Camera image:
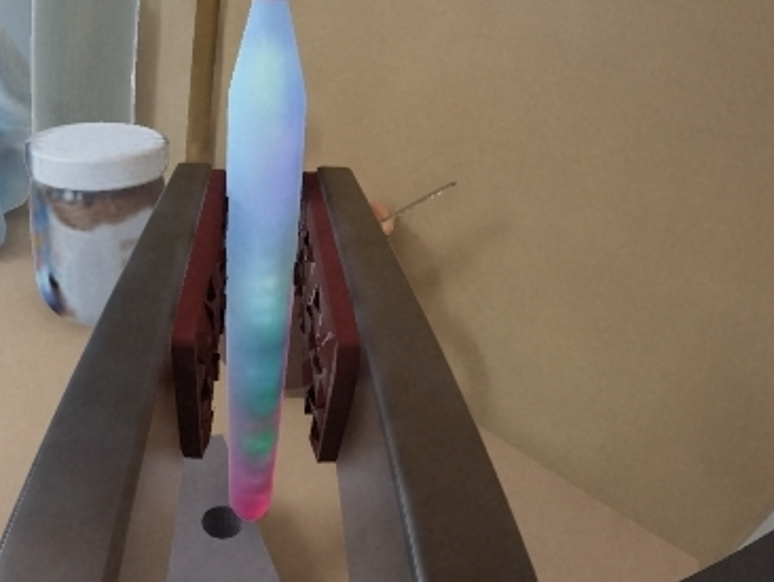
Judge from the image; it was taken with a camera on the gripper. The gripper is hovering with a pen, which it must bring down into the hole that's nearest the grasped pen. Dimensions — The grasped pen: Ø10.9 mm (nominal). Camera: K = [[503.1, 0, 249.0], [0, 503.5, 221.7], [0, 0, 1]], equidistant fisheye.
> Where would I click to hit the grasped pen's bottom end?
(249, 509)
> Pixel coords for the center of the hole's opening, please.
(222, 522)
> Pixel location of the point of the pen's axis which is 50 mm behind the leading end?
(254, 404)
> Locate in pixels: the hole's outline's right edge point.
(242, 524)
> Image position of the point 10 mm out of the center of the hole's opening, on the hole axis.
(224, 503)
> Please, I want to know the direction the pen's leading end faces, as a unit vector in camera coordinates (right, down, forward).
[-0.02, 0.85, 0.53]
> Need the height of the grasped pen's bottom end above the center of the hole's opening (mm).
8.4 mm
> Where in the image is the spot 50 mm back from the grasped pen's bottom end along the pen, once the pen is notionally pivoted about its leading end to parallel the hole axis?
(271, 379)
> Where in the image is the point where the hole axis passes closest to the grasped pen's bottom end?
(223, 506)
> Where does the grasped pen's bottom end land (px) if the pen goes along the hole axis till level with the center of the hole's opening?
(247, 524)
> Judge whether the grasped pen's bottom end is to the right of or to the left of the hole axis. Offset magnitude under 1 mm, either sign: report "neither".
Right
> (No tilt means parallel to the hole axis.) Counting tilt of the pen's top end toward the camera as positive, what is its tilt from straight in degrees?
9°
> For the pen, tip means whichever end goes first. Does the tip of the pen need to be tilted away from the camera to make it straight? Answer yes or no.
no
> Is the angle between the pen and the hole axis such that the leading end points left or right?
Right
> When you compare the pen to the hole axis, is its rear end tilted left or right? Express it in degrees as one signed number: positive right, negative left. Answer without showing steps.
-3
